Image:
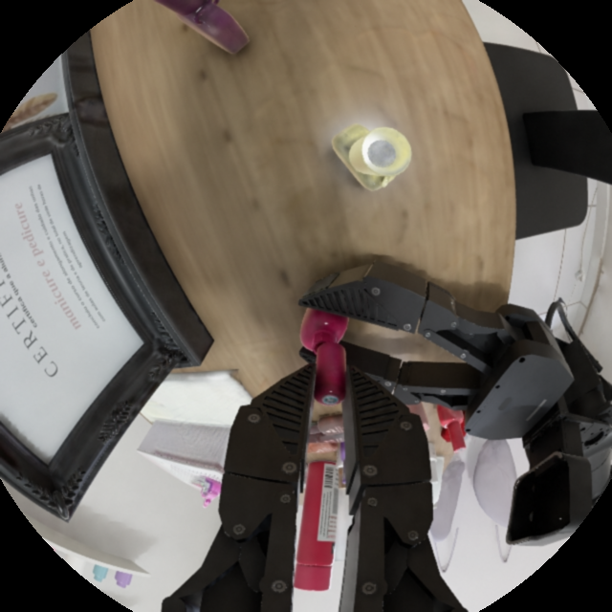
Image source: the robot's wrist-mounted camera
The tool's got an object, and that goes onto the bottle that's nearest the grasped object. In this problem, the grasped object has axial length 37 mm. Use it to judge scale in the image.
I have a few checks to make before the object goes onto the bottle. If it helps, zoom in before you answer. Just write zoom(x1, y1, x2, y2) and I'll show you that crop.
zoom(280, 320, 380, 420)
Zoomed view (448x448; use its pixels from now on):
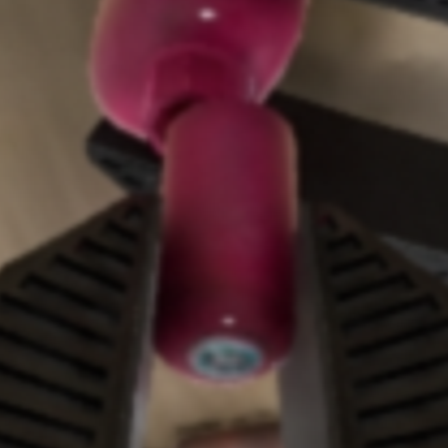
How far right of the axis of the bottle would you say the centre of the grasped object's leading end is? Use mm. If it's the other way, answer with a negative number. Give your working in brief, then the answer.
Leading end at (229,141), bottle at (189,127)
Gap along the axis ≈ 1.6 mm
Pushed straight on, it lands at (230,133)
Its miss has a component of 41.1 px right
Scale that way ≈ 7.11 px/mm
Offset = 41.1 / 7.11 = 5.8 mm
Final answer: 5.8
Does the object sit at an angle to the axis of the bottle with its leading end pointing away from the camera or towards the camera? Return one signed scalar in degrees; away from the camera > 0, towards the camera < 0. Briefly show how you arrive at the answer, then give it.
If it were straight, the object would be seen about 44° from end-on
It's seen about 45° from end-on
Its tail end leans 45 - 44 = 1° away from the camera, so its leading end points towards the camera
Final answer: -1
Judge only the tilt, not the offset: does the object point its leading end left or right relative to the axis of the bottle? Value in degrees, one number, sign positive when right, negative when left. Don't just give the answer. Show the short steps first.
Leading end at (229,141)
30 mm back along its center line: (223,315)
If it were straight, that would be at (221,312)
The difference has a component of 2.4 px right
At about 8.33 px/mm, that's 2.4 / 8.33 = 0.3 mm
Its tail end leans asin(0.3 / 30) = 1° that way, so its leading end points left
Final answer: -1
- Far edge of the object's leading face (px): (226,185)
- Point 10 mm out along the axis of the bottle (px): (185,178)
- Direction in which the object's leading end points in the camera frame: [0.10, -0.56, 0.82]
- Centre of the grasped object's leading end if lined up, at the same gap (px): (188,135)
